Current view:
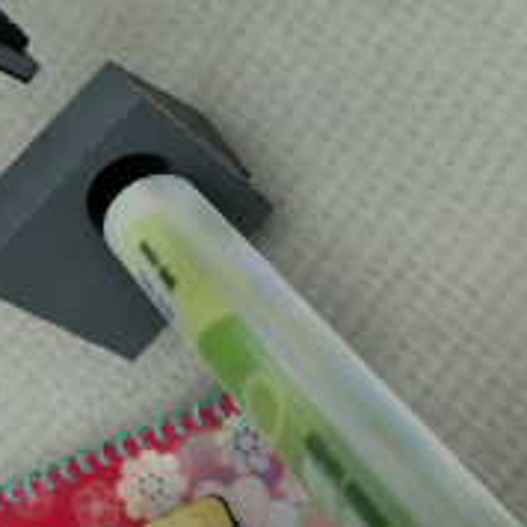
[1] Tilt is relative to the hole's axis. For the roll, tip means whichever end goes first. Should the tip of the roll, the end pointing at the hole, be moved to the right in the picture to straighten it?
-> Yes

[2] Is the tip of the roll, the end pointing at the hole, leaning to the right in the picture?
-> No

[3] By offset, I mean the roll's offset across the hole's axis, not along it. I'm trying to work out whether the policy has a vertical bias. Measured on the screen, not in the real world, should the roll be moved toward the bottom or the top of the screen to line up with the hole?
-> Top

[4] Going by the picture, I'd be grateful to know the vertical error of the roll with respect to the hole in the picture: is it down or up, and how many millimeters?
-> Down, 5 mm

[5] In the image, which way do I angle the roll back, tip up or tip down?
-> Tip down

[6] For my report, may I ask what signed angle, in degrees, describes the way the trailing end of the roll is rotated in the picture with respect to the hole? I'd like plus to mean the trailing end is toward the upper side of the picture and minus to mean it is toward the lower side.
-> -11.2°

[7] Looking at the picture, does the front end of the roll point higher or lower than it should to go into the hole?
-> higher
